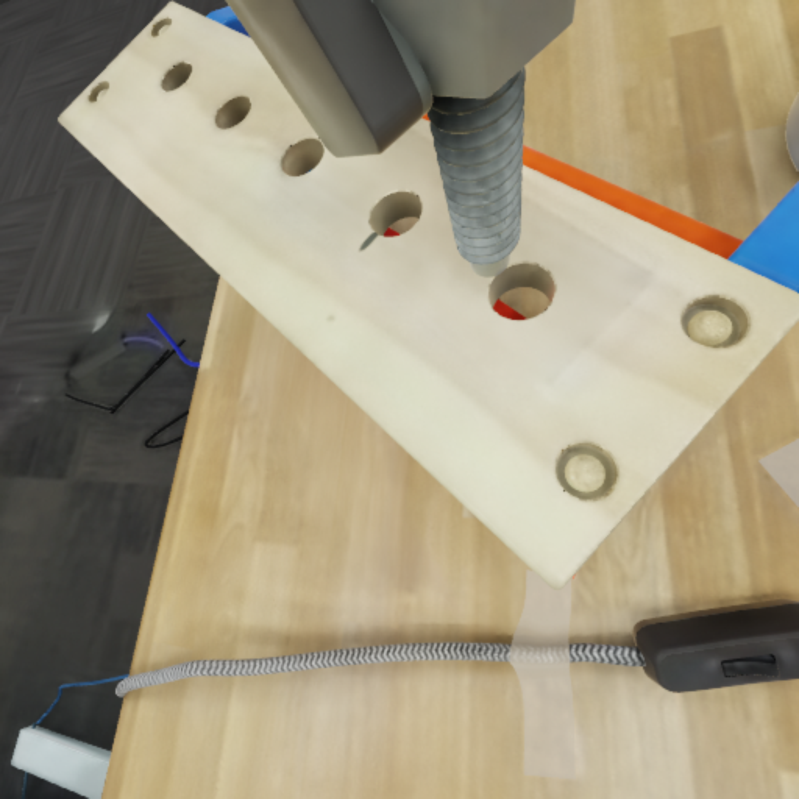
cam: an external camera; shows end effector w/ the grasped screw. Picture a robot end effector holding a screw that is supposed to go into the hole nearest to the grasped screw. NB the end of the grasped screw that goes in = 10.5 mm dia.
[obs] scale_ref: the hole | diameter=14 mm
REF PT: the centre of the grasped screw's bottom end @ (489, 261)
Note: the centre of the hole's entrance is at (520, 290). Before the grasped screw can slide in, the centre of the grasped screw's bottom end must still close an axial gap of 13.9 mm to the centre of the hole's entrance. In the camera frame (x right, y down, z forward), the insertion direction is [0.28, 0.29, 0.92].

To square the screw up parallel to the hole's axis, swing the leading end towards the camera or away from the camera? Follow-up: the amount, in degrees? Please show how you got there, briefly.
Leading end at (489, 261)
30 mm back along its center line: (477, 126)
If it were straight, that would be at (470, 116)
The difference has a component of 10.3 px towards the camera
At about 6.15 px/mm, that's 10.3 / 6.15 = 1.7 mm
Its top leans asin(1.7 / 30) = 3° that way, so its leading end points away from the camera
Answer: Towards, 3 degrees
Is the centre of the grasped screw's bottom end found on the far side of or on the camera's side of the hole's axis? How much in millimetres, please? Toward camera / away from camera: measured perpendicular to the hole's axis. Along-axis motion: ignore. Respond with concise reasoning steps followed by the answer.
Leading end at (489, 261), hole at (520, 290)
Gap along the axis ≈ 13.9 mm
Pushed straight in, it lands at (494, 298)
Its miss has a component of 4.2 px towards the camera
Scale that way ≈ 4.0 px/mm
Offset = 4.2 / 4.0 = 1.0 mm
Answer: Camera's side, 1.0 mm
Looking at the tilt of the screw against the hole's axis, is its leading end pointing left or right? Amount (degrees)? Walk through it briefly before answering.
Leading end at (489, 261)
30 mm back along its center line: (477, 126)
If it were straight, that would be at (470, 116)
The difference has a component of 6.1 px right
At about 8.46 px/mm, that's 6.1 / 8.46 = 0.7 mm
Its top leans asin(0.7 / 30) = 1° that way, so its leading end points left
Answer: Left, 1 degree
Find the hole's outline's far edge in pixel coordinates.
(518, 262)
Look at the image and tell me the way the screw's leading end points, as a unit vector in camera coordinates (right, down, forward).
[0.26, 0.23, 0.94]
